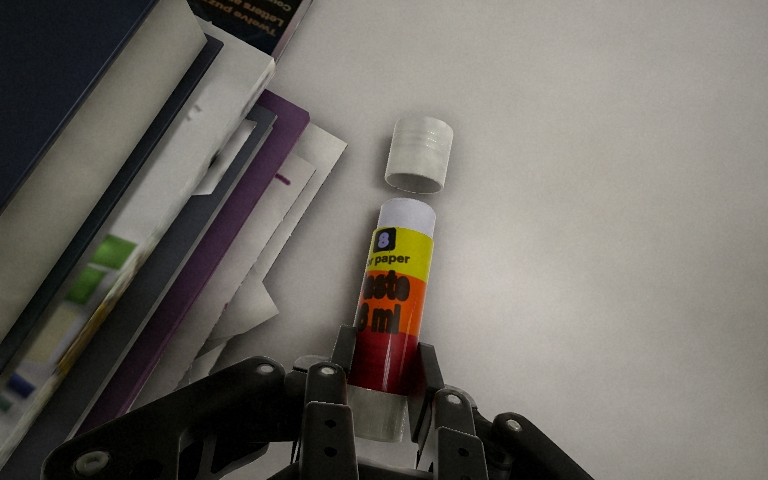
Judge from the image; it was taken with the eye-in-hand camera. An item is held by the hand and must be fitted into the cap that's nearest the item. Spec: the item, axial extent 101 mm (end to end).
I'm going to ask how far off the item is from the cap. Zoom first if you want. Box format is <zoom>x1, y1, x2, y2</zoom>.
<zoom>220, 150, 540, 470</zoom>
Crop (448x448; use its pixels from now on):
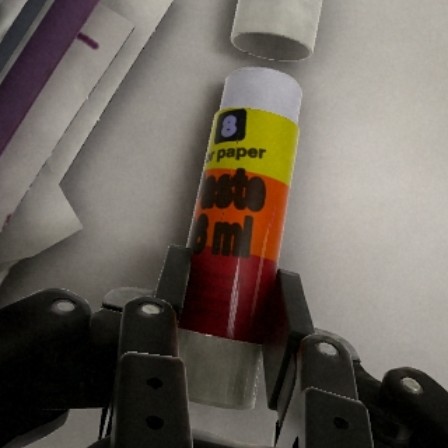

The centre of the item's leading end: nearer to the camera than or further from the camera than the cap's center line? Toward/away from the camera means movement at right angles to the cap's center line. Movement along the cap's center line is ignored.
further

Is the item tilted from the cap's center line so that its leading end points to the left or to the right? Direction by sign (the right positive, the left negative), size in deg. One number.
0

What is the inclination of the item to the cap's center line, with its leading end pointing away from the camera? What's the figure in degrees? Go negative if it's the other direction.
9

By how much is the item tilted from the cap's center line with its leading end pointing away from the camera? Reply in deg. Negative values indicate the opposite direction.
9
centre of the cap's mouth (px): (271, 47)
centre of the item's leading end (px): (264, 81)
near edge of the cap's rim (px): (273, 34)
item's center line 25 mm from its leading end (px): (252, 149)
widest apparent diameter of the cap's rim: 78 px
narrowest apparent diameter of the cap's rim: 25 px
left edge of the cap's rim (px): (232, 40)
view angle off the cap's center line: 72°
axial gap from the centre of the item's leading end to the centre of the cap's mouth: 11.8 mm
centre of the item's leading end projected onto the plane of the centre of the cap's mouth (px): (271, 49)
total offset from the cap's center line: 2.4 mm
